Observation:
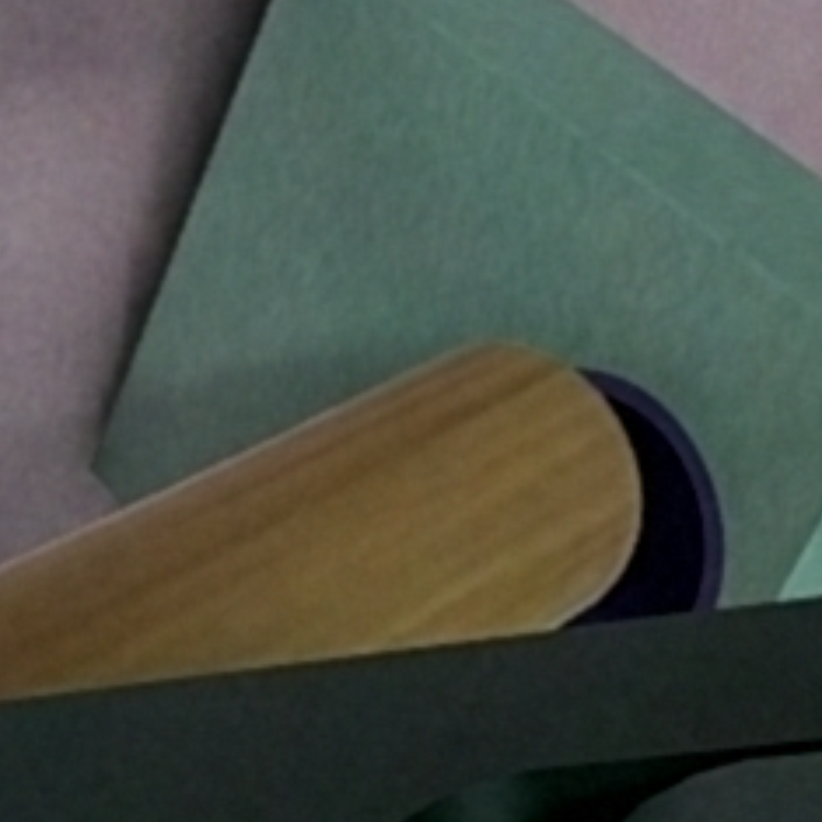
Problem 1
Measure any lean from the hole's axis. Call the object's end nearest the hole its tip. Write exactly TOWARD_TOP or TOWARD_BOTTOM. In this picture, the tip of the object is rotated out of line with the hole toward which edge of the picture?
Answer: TOWARD_TOP

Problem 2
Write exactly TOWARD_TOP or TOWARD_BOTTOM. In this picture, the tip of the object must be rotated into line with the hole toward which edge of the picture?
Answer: TOWARD_BOTTOM

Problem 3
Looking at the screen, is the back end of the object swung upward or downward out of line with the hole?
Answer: downward

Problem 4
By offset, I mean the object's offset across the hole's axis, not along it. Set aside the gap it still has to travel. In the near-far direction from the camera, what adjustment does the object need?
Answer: Move it farther from the camera.

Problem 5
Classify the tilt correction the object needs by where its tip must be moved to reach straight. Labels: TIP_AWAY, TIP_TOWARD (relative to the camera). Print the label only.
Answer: TIP_TOWARD

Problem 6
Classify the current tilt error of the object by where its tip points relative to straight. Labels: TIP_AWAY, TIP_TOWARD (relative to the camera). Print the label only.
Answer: TIP_AWAY

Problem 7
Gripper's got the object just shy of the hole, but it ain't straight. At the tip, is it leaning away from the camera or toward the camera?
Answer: Away

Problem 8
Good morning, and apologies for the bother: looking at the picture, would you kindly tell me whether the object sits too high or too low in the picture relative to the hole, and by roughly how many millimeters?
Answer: Too high, by 6.7 mm
